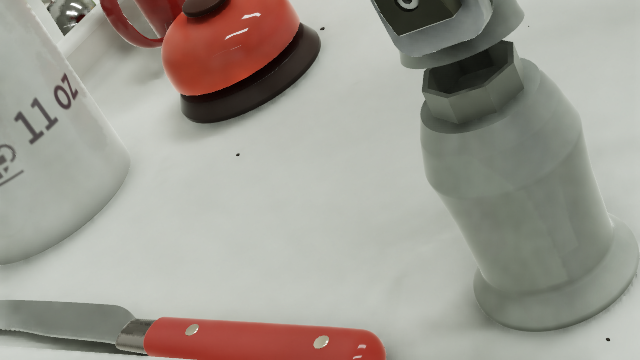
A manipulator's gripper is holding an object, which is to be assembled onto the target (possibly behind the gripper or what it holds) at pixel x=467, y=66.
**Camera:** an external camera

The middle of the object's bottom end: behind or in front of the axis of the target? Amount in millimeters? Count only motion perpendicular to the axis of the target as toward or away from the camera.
1 mm in front
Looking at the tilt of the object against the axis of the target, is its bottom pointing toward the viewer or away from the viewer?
toward
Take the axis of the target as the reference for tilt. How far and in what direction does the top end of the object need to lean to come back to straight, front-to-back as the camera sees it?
9° toward the camera
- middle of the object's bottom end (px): (461, 36)
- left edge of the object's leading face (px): (400, 62)
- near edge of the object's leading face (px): (470, 56)
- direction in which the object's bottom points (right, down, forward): [0.40, 0.83, 0.38]
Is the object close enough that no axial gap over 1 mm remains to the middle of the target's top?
no
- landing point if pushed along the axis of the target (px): (473, 65)
